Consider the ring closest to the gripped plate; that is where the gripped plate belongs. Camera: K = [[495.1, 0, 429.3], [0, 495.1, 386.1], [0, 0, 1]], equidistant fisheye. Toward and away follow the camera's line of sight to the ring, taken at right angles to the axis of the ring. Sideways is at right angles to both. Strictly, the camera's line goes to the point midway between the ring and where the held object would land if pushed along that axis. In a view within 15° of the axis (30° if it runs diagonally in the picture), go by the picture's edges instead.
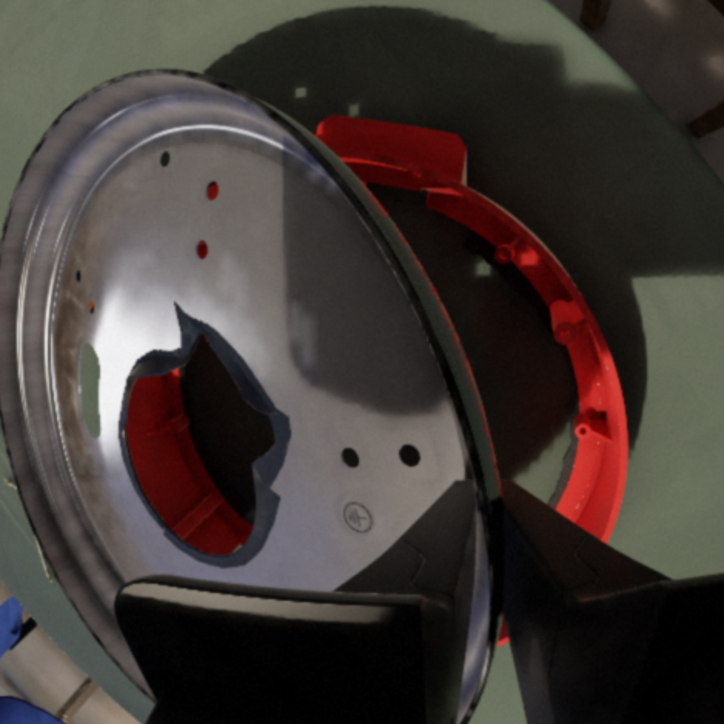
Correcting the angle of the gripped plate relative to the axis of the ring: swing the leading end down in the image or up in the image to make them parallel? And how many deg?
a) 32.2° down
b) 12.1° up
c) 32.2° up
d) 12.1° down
b
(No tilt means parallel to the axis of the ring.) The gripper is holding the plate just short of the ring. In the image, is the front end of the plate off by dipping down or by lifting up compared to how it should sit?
down
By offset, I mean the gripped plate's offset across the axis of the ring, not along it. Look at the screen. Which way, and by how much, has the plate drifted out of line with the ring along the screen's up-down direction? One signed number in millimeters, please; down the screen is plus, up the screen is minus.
-25.1 mm
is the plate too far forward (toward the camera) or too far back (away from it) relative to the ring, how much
too far back, 3.7 mm
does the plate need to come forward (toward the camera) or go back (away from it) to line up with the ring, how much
forward, 3.7 mm
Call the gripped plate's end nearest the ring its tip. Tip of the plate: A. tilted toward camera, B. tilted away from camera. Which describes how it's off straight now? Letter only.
A
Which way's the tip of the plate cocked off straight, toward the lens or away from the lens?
Toward
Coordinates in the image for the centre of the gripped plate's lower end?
(215, 477)
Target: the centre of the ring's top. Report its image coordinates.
(314, 477)
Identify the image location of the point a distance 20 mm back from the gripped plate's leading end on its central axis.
(170, 499)
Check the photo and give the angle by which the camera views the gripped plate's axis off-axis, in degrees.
54.3
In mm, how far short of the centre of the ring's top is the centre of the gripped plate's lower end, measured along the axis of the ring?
33.3 mm
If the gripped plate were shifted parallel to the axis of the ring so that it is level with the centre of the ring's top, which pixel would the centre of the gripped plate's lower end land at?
(263, 436)
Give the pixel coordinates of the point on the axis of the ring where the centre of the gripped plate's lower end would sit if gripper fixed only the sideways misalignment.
(273, 525)
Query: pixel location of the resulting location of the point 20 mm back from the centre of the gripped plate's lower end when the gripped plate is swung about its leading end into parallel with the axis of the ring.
(180, 507)
